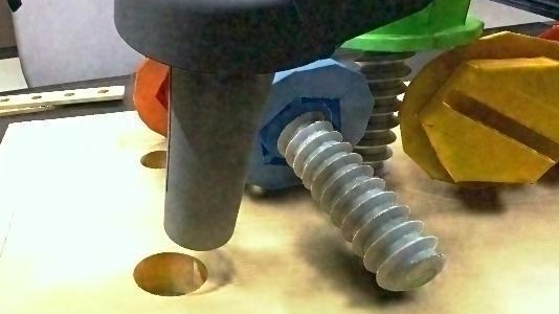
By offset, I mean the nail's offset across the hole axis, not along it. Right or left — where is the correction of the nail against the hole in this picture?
Left
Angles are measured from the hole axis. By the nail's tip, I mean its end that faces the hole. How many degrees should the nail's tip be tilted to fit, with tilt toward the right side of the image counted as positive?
5.3°
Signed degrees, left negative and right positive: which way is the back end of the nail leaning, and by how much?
+5.3°
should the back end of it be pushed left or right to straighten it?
left
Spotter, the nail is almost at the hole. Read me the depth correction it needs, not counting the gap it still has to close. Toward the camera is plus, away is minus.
+3.0 mm
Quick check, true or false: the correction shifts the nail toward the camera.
True
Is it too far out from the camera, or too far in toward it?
Too far out from the camera, 3.0 mm.
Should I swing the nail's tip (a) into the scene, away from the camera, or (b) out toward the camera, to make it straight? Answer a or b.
b
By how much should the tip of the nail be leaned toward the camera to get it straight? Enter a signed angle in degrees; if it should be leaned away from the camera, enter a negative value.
14.8°
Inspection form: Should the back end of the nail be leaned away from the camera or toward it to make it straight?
The back end should be leaned 14.8° away from the camera.
